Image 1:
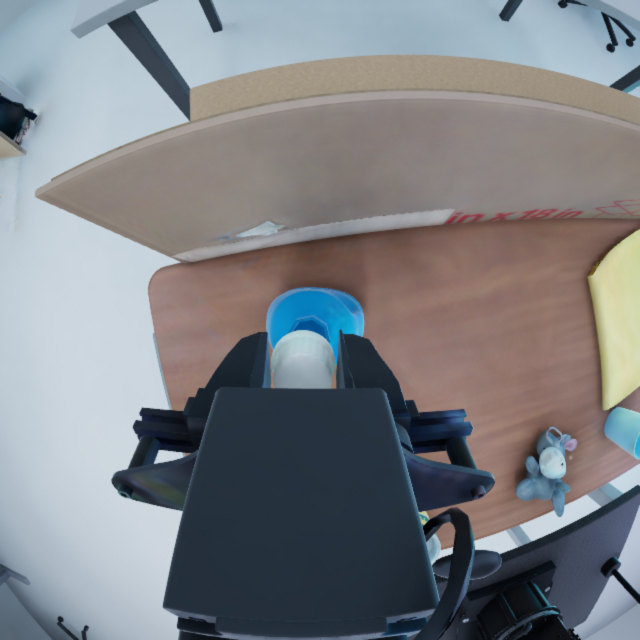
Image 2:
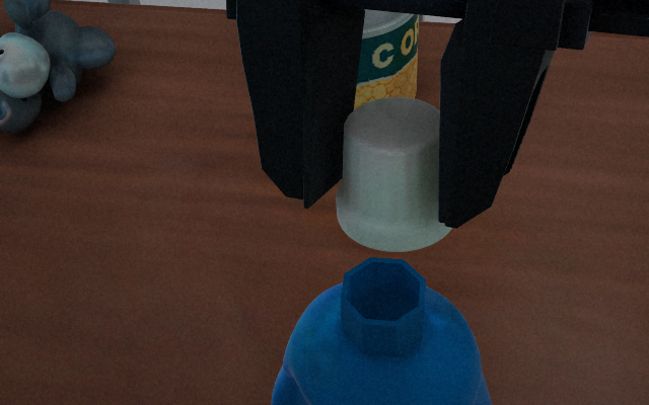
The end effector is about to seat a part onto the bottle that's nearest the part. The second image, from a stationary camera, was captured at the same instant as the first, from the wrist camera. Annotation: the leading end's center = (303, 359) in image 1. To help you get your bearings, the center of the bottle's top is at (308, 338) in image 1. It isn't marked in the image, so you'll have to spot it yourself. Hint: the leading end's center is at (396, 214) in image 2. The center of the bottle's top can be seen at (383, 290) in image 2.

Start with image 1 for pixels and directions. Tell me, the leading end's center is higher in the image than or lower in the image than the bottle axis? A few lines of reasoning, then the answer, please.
Leading end at (303, 359), bottle at (308, 338)
Gap along the axis ≈ 20.1 mm
Pushed straight on, it lands at (306, 351)
Its miss has a component of 12.8 px toward the bottom of the picture
Scale that way ≈ 2.08 px/mm
Offset = 12.8 / 2.08 = 6.2 mm
So: lower
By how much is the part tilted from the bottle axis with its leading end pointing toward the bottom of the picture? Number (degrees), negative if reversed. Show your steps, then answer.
Leading end at (303, 359)
20 mm back along its center line: (302, 377)
If it were straight, that would be at (299, 371)
The difference has a component of 6.6 px toward the bottom of the picture
At about 2.71 px/mm, that's 6.6 / 2.71 = 2.4 mm
Its rear end leans asin(2.4 / 20) = 7° that way, so its leading end points toward the top of the picture
So: -7
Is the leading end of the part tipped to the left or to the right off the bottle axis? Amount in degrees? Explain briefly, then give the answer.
Leading end at (303, 359)
20 mm back along its center line: (302, 377)
If it were straight, that would be at (299, 371)
The difference has a component of 3.4 px to the right
At about 2.8 px/mm, that's 3.4 / 2.8 = 1.2 mm
Its rear end leans asin(1.2 / 20) = 3° that way, so its leading end points to the left
So: left, 3°
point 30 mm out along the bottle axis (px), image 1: (304, 349)
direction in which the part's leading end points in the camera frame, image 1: [-0.04, -0.20, 0.98]
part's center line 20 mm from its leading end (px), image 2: (395, 137)
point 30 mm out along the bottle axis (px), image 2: (383, 201)
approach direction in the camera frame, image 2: [0.06, 0.68, 0.73]
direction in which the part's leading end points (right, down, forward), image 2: [0.07, 0.78, 0.63]
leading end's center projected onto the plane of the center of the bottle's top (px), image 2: (395, 271)
